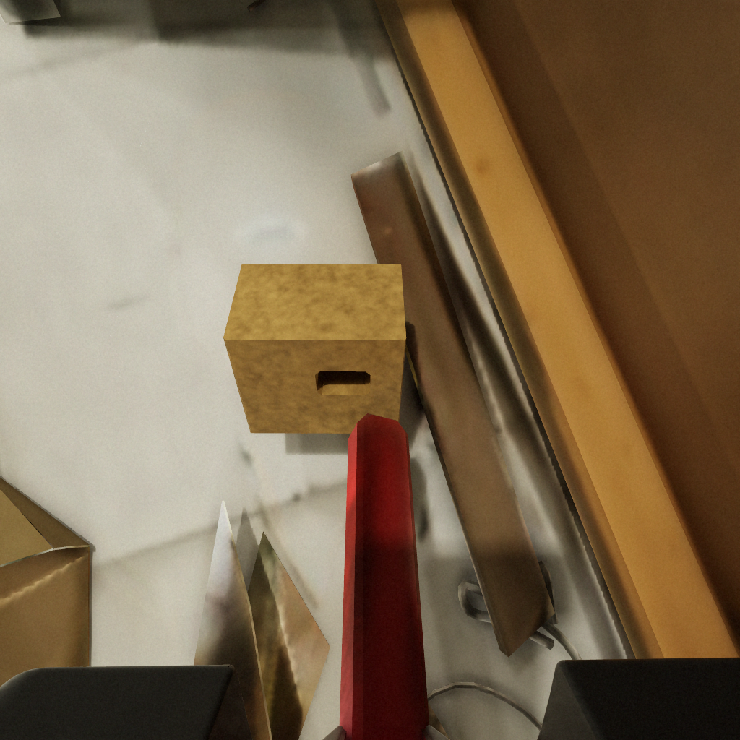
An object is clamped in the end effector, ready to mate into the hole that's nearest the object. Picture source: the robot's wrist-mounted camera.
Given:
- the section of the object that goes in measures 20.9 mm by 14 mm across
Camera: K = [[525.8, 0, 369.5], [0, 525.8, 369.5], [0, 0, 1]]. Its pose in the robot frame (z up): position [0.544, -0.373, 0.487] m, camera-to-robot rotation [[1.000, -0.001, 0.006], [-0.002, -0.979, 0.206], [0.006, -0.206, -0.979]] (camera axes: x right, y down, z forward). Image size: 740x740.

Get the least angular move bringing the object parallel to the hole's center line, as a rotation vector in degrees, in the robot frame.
[5, 0, 0]
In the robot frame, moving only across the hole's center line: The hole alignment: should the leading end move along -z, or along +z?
+z
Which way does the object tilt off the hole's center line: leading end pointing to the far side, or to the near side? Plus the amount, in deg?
5 degrees to the far side
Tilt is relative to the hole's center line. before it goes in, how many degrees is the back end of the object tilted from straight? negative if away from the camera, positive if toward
+5°
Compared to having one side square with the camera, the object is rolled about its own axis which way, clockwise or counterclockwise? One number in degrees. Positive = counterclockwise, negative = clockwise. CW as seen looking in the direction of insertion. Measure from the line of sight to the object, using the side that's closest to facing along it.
-22
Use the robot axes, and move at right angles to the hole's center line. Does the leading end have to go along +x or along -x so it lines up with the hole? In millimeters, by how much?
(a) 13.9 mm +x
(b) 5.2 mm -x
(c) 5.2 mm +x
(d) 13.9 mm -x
d
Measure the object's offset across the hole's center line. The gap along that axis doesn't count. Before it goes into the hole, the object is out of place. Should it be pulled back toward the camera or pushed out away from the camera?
Pulled back
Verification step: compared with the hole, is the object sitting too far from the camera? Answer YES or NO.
YES
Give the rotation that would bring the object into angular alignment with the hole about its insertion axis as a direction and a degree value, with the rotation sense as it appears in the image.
anticlockwise 20 deg
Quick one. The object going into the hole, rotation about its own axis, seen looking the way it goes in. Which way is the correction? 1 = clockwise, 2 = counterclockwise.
2
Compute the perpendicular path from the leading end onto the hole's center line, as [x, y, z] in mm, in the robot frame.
[-13.9, 2.8, 5.1]
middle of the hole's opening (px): (343, 383)
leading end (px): (378, 424)
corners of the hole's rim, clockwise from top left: (314, 371), (370, 371), (370, 395), (317, 395)
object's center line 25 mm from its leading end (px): (378, 478)
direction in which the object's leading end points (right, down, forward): [0.00, -0.69, 0.72]
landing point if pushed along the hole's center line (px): (377, 392)
